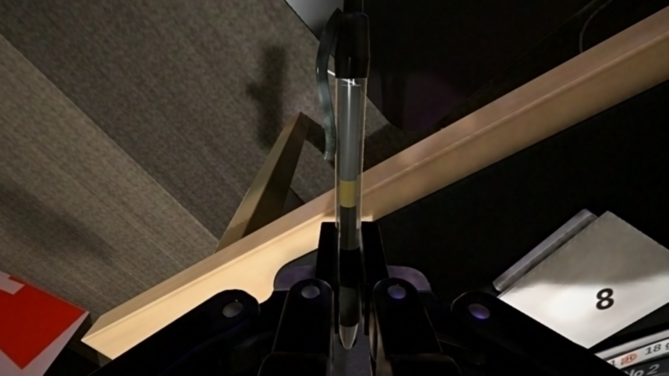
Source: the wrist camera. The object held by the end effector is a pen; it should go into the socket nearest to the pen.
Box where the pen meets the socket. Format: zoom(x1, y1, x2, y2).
zoom(290, 276, 390, 376)
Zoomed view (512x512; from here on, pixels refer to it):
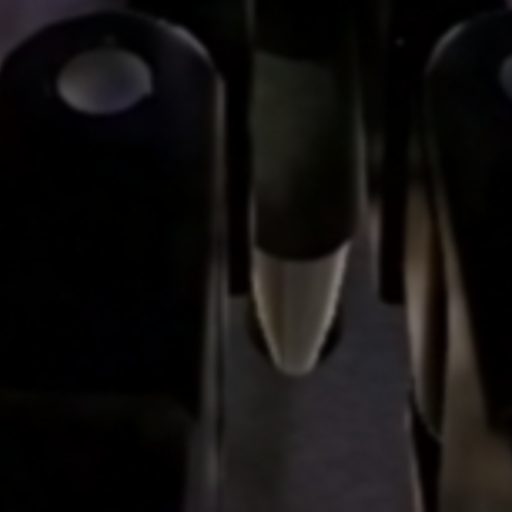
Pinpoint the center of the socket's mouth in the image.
(294, 318)
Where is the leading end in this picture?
(294, 357)
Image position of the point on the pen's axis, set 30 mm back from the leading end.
(298, 93)
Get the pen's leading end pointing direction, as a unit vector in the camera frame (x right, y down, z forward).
[0.01, 0.93, 0.37]
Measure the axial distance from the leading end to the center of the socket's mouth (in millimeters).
7.0 mm
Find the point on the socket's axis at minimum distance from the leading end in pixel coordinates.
(295, 272)
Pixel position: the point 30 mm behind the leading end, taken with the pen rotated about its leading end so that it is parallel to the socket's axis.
(299, 131)
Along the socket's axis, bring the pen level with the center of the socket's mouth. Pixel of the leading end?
(294, 403)
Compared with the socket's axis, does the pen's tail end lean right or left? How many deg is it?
0°
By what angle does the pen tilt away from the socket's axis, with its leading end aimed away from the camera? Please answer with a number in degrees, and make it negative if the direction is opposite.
-8
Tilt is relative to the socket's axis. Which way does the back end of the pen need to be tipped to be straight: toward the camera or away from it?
The back end needs to be tipped toward the camera.
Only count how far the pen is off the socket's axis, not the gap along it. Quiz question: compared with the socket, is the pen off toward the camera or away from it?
Toward it
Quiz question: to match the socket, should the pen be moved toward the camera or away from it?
Away from it
